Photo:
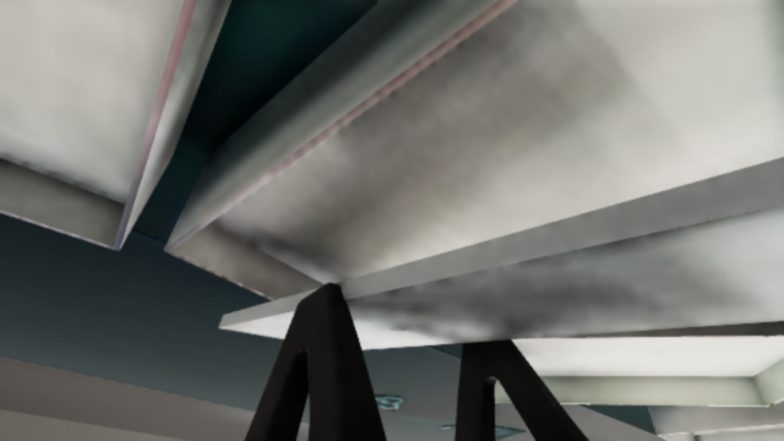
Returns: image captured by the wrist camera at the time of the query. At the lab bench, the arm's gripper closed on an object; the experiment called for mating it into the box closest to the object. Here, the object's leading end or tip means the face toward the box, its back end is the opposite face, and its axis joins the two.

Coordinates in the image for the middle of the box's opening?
[468, 238]

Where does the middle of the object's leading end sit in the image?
[434, 305]

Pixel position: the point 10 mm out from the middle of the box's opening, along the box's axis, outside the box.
[470, 266]

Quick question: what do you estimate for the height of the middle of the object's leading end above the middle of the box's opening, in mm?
23.3

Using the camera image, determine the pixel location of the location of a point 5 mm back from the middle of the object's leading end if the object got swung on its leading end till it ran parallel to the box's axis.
[434, 322]

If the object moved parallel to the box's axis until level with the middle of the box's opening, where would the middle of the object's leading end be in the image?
[434, 236]

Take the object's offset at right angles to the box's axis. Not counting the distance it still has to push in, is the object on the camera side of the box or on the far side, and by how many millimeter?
On the camera side, 1.7 mm.

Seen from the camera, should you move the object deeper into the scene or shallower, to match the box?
Deeper

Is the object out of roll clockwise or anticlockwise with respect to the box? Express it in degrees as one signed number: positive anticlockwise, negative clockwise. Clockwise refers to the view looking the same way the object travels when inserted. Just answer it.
6

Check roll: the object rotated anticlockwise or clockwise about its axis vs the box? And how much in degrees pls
6° anticlockwise

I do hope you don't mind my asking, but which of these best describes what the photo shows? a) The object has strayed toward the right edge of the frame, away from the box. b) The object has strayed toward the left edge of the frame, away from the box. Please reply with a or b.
b

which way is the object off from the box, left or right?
left

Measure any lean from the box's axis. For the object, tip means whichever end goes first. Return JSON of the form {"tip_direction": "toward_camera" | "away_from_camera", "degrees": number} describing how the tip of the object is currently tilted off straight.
{"tip_direction": "toward_camera", "degrees": 13}

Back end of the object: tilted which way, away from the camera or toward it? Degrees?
Away from the camera, 13°
